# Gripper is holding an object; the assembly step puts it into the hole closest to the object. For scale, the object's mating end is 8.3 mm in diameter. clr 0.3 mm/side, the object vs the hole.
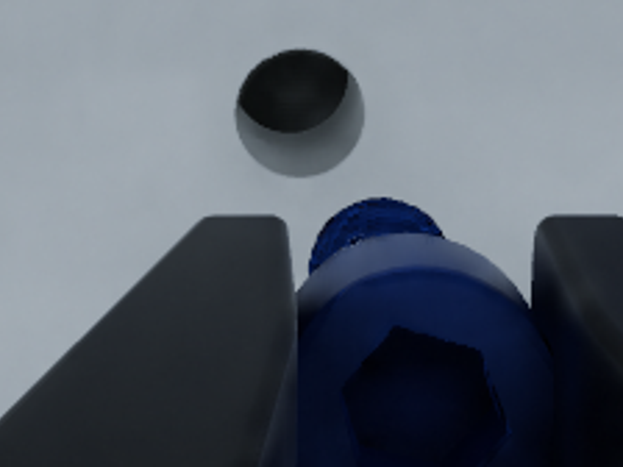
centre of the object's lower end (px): (379, 267)
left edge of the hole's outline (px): (236, 113)
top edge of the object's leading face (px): (379, 194)
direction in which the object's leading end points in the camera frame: [0.01, 0.02, 1.00]

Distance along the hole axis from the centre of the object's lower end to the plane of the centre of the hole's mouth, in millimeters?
Can't tell exactly from nearly end-on: probably 16 to 34 mm. A side view would help.
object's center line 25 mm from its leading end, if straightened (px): (428, 416)
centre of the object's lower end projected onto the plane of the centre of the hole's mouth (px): (341, 147)

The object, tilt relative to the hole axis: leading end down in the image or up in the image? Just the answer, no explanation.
down

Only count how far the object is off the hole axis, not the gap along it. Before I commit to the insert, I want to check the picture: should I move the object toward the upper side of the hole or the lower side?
Move it toward the upper side in the picture.

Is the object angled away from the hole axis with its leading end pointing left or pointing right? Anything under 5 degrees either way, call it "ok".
ok

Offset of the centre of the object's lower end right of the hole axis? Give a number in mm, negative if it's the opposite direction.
+2.9

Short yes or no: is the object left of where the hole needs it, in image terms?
No
